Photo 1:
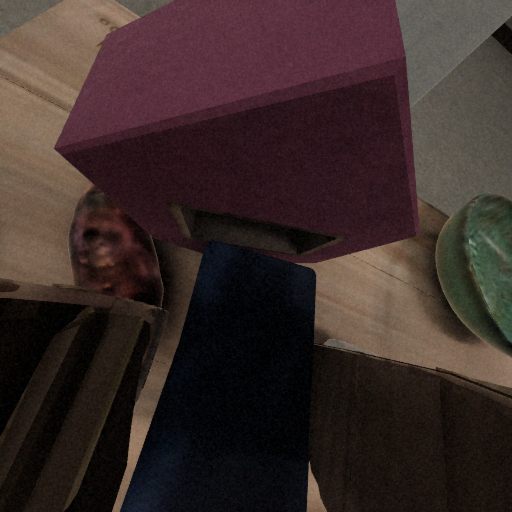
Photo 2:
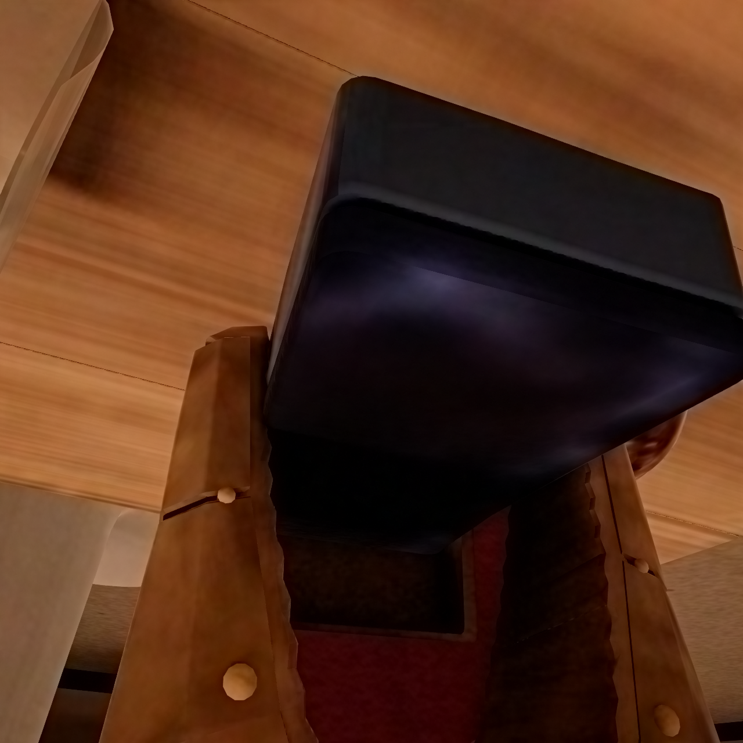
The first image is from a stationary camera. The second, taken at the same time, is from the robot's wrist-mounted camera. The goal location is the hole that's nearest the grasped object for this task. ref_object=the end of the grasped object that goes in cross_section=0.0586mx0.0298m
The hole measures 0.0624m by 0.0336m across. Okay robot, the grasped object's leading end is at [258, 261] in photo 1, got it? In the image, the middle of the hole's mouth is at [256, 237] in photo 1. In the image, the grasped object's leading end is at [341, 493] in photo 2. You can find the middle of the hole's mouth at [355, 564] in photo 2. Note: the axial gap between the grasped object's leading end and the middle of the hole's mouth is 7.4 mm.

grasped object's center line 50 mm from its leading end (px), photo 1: [238, 360]
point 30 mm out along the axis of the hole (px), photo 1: [250, 303]
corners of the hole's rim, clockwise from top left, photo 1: [179, 206], [338, 238], [298, 254], [191, 237]
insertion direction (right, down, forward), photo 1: [0.09, -0.97, 0.23]
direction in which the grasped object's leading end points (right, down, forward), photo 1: [0.19, -0.92, 0.35]
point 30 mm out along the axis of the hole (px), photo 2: [371, 527]
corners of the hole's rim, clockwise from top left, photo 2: [253, 498], [460, 518], [464, 634], [236, 616]
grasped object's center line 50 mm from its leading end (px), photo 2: [393, 429]
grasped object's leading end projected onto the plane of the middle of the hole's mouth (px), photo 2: [338, 502]
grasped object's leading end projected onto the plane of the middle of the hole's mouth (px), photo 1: [259, 249]

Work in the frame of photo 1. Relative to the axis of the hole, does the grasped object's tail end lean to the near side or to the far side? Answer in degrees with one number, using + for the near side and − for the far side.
+7

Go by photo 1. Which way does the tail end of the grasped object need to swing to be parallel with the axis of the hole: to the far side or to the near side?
far side

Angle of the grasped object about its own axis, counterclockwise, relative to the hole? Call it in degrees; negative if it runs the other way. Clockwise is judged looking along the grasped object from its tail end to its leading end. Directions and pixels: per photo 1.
0

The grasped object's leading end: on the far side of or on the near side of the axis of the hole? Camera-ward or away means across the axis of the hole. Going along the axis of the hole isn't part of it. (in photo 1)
far side

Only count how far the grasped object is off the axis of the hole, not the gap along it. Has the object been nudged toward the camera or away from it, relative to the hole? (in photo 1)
Away from it

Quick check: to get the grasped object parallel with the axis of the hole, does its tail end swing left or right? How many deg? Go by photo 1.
right, 6 degrees

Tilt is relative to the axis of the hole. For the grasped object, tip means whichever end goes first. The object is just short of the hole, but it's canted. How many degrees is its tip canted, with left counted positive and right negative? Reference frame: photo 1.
-6°

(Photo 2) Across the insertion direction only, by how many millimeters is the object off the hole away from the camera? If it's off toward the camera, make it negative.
+16 mm

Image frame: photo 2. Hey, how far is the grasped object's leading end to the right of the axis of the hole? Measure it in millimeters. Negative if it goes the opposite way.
-11

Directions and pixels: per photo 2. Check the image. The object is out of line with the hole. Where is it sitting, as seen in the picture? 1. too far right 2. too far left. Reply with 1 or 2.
2
